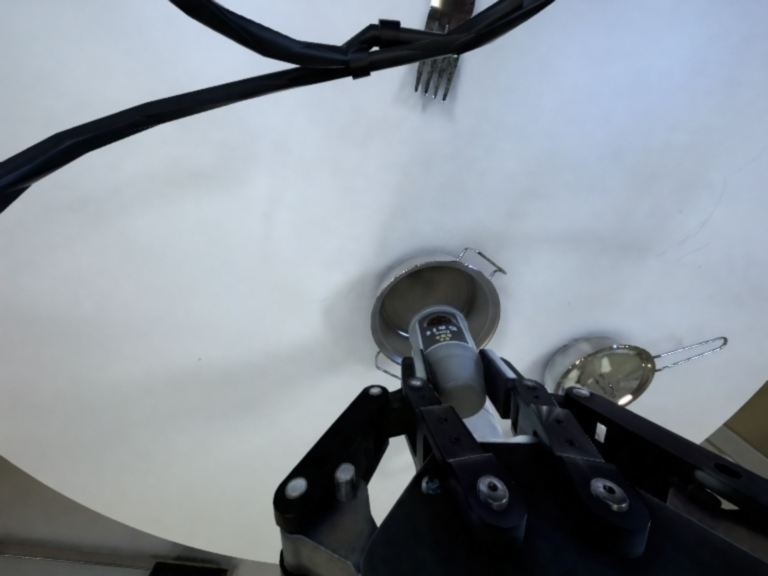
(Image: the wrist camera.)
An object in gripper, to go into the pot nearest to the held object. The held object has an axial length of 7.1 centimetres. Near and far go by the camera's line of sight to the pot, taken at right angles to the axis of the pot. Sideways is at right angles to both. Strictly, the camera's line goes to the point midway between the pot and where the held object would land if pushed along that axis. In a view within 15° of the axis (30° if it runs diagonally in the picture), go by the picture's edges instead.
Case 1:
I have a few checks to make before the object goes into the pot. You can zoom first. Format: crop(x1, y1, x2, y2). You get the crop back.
crop(320, 260, 540, 480)
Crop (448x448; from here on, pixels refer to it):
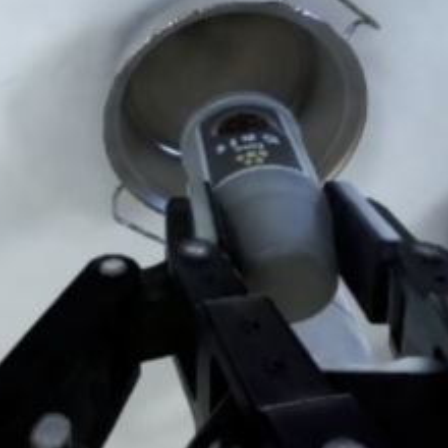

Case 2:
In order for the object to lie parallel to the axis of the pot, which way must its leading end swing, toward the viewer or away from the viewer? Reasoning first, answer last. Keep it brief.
If it were straight, the object would be seen about 38° from end-on
It's seen about 33° from end-on
Its tail end leans 38 - 33 = 5° toward the viewer, so its leading end points away from the viewer
=> Toward

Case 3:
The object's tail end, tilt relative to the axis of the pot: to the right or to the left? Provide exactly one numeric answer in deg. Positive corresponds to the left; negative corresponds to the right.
2

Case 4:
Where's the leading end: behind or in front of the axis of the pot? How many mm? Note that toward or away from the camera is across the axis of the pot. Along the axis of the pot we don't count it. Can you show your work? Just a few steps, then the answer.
Leading end at [239, 142], pot at [235, 126]
Gap along the axis ≈ 3.6 mm
Pushed straight in, it lands at [236, 137]
Its miss has a component of 10.4 px away from the viewer
Scale that way ≈ 2.13 px/mm
Offset = 10.4 / 2.13 = 4.9 mm
=> 4.9 mm behind

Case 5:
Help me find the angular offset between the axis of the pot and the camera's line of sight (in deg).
36

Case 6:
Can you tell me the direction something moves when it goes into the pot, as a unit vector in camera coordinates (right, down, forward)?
[-0.05, -0.43, 0.90]

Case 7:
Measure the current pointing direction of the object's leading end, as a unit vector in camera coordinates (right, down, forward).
[0.02, -0.38, 0.93]

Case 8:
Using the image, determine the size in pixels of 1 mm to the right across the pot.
2.6

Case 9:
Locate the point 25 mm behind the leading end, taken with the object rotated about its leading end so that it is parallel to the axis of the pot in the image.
[256, 185]

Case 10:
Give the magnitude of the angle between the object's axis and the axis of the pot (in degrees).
5
